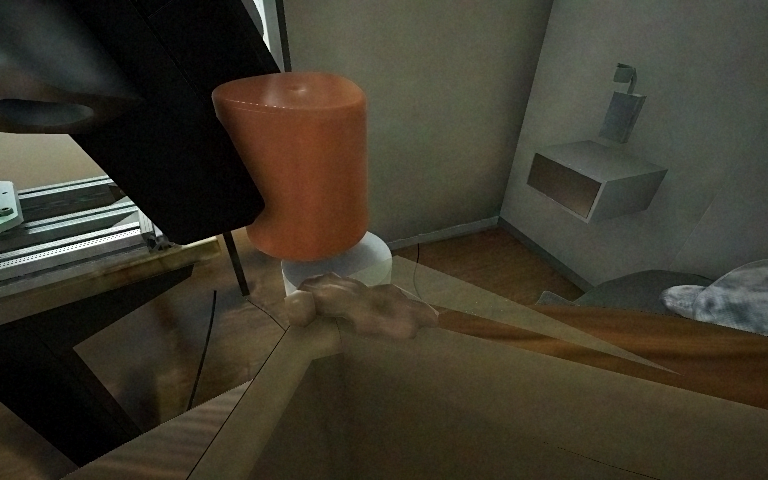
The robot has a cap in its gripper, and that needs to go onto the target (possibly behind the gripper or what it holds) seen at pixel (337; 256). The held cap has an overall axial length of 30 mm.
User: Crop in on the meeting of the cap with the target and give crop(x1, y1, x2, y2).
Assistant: crop(140, 10, 490, 360)
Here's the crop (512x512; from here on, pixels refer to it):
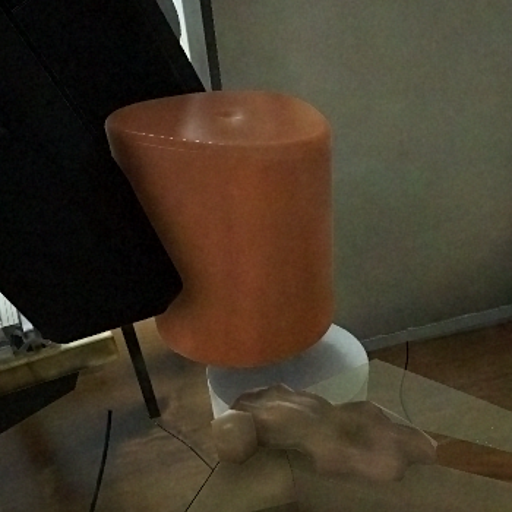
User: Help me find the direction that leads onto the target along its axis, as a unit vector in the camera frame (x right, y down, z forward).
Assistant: [-0.05, 0.79, 0.61]
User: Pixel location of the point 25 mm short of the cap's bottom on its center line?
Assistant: [232, 153]
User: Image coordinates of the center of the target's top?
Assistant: [289, 361]
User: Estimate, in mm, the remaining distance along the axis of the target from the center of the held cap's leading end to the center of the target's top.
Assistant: 8.4 mm
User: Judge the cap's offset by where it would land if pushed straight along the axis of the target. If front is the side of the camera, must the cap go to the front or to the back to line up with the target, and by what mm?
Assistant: To the front, 3.3 mm.
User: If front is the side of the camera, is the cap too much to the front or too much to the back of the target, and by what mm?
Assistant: Too much to the back, 3.3 mm.
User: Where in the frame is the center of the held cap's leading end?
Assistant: [248, 311]
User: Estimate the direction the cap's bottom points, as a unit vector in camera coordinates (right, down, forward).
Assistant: [-0.06, 0.79, 0.62]
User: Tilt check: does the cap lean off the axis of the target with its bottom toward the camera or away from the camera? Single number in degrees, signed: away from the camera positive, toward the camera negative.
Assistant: 1
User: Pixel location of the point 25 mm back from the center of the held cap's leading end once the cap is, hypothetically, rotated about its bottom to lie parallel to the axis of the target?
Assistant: [232, 152]
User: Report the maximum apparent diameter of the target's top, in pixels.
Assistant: 162 px
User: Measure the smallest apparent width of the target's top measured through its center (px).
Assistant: 104 px
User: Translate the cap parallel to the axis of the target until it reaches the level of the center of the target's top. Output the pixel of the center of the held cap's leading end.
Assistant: [252, 351]
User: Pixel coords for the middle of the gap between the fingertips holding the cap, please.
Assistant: [169, 263]
